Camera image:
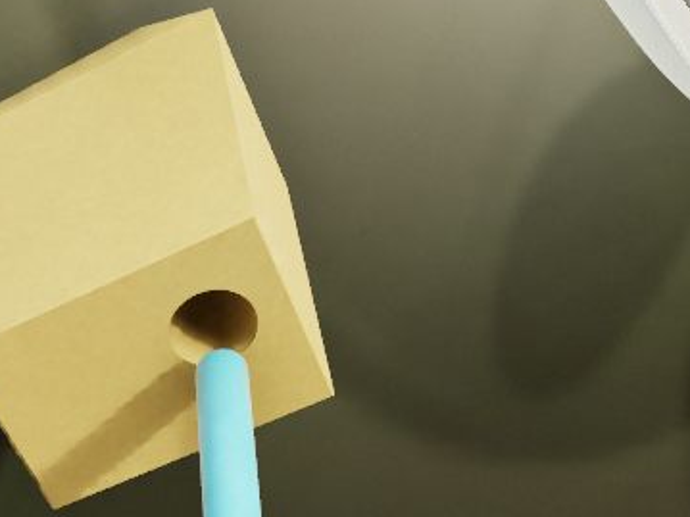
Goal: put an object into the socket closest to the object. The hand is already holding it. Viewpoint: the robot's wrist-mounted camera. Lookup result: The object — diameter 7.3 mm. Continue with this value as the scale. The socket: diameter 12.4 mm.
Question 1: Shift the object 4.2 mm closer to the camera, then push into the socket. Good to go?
Not yet. Tilt the object's tail end 3 degrees right, pivoting on its leading end. Then make that move, and guide it straight in.
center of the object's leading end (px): (221, 367)
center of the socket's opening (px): (213, 328)
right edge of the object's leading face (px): (247, 362)
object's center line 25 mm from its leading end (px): (229, 486)
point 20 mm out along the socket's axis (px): (228, 421)
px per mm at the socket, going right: 7.4
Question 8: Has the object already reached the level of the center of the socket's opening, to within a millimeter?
no
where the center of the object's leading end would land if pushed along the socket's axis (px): (218, 352)
